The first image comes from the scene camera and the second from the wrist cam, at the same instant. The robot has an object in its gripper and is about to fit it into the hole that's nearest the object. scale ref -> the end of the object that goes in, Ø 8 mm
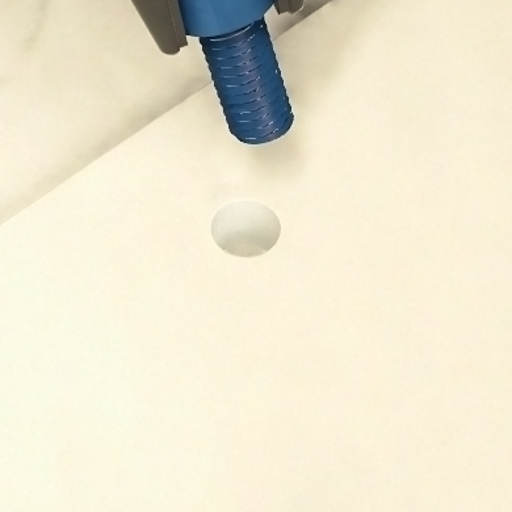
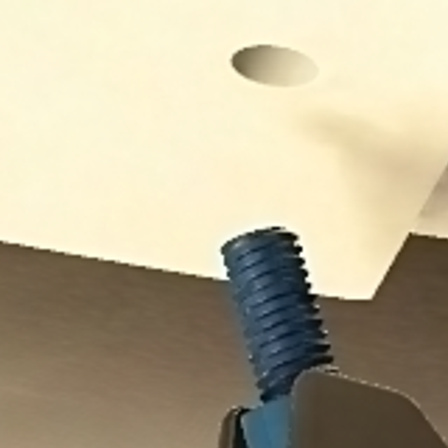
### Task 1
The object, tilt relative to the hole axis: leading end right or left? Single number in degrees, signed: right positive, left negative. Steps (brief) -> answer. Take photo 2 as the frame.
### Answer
Leading end at (258, 241)
10 mm back along its center line: (284, 333)
If it were straight, that would be at (244, 335)
The difference has a component of 39.2 px right
At about 10.16 px/mm, that's 39.2 / 10.16 = 3.9 mm
Its back end leans asin(3.9 / 10) = 23° that way, so its leading end points left
Answer: -23
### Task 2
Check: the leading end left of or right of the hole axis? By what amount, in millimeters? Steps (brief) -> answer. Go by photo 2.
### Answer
Leading end at (258, 241), hole at (274, 68)
Gap along the axis ≈ 18.0 mm
Pushed straight in, it lands at (282, 84)
Its miss has a component of 9.8 px right
Scale that way ≈ 9.44 px/mm
Offset = 9.8 / 9.44 = 1.0 mm
Answer: Right, 1.0 mm
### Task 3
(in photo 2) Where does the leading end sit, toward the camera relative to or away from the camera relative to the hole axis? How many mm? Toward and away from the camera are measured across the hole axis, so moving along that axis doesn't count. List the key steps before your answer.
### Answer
Photo 2: leading end at (258, 241), hole at (274, 68)
Photo 1: leading end at (262, 125), hole at (245, 227)
Let g be the gap along the axis, d the offset away from photo 2's camera, and s the offset to the right in photo 2
s ≈ 1.0 mm
In photo 2 it looks 17.5 mm out along the axis: 0.89 g + 0.46 d = 17.5
In photo 1 it looks 1.7 mm across the axis (right is positive): 0.71 d - 0.7 s = 1.7
Solving: g = 17.9 mm, d = 3.4 mm
Answer: Away, 3.4 mm
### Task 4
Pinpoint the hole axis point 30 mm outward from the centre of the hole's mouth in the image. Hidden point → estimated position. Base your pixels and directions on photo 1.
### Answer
(249, 80)
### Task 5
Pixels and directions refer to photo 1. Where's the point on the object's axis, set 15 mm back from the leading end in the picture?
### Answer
(229, 22)
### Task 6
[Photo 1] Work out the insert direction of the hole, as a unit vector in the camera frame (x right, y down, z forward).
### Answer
[0.05, 0.55, 0.83]
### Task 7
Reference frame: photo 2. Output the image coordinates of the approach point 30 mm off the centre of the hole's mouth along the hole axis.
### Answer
(232, 344)
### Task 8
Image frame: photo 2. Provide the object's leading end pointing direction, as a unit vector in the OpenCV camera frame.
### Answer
[-0.26, -0.87, 0.42]
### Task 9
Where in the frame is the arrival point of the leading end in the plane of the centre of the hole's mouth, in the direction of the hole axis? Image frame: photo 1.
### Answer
(258, 208)
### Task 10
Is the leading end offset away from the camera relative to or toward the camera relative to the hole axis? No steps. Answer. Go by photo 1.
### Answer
Away
